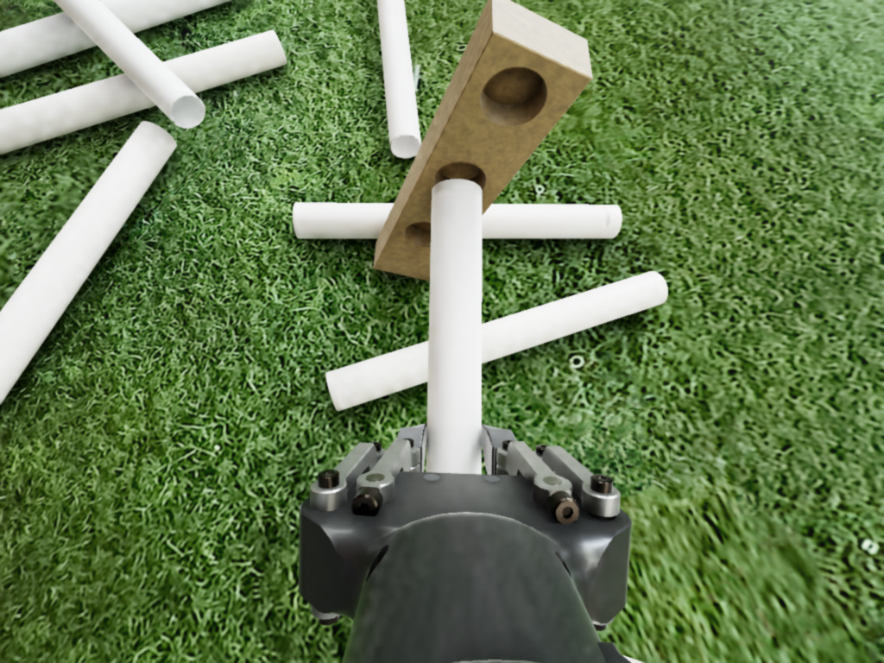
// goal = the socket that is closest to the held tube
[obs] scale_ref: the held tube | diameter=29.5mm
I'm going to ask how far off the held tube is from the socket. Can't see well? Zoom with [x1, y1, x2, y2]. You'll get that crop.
[290, 80, 560, 350]
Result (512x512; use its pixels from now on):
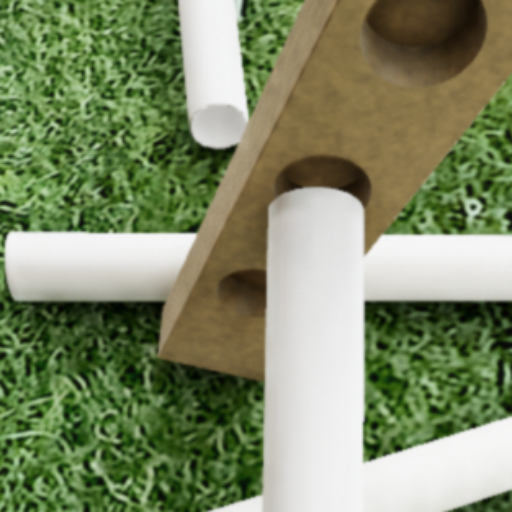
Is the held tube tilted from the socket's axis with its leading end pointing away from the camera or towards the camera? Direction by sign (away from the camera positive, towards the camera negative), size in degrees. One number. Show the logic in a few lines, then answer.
Leading end at (315, 211)
50 mm back along its center line: (314, 367)
If it were straight, that would be at (312, 351)
The difference has a component of 20.4 px away from the camera
At about 1.75 px/mm, that's 20.4 / 1.75 = 11.7 mm
Its back end leans asin(11.7 / 50) = 14° that way, so its leading end points towards the camera
Final answer: -14
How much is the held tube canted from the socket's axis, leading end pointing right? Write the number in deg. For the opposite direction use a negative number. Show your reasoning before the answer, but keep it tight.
Leading end at (315, 211)
50 mm back along its center line: (314, 367)
If it were straight, that would be at (312, 351)
The difference has a component of 1.9 px right
At about 3.4 px/mm, that's 1.9 / 3.4 = 0.6 mm
Its back end leans asin(0.6 / 50) = 1° that way, so its leading end points left
Final answer: -1
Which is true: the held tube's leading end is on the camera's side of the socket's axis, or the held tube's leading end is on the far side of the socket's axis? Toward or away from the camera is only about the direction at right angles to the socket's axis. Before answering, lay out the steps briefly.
Leading end at (315, 211), socket at (322, 192)
Gap along the axis ≈ 4.3 mm
Pushed straight in, it lands at (316, 200)
Its miss has a component of 7.8 px away from the camera
Scale that way ≈ 2.28 px/mm
Offset = 7.8 / 2.28 = 3.4 mm
Final answer: far side
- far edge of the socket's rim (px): (321, 225)
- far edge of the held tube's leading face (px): (315, 232)
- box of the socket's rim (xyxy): [273, 155, 371, 225]
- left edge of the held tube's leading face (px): (268, 211)
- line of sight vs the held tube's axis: 63 deg
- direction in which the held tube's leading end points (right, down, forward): [0.02, -0.99, 0.14]
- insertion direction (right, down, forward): [0.03, -0.93, 0.37]
